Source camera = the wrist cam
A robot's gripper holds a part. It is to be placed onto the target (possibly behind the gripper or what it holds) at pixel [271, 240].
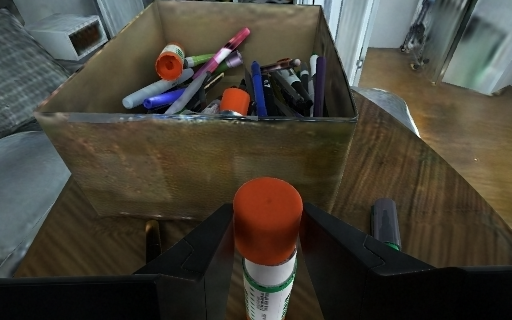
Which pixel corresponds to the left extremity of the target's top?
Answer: (244, 237)

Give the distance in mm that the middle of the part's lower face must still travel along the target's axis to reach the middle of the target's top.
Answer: 3 mm

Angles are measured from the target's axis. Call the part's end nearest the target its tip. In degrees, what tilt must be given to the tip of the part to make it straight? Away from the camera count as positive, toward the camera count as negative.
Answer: +3°

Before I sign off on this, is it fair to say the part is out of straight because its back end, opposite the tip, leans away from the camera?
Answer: Yes

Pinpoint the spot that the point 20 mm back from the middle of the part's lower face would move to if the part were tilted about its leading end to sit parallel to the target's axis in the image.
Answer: (266, 208)

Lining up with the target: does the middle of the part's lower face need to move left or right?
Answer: right

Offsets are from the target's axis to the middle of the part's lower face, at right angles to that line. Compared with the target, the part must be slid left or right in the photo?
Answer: Right

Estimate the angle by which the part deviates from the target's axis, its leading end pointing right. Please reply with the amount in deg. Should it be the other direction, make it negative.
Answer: -1

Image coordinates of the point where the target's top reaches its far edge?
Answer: (272, 216)

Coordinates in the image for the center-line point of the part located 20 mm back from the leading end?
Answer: (267, 206)

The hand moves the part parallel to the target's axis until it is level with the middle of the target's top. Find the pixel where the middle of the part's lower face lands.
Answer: (265, 239)
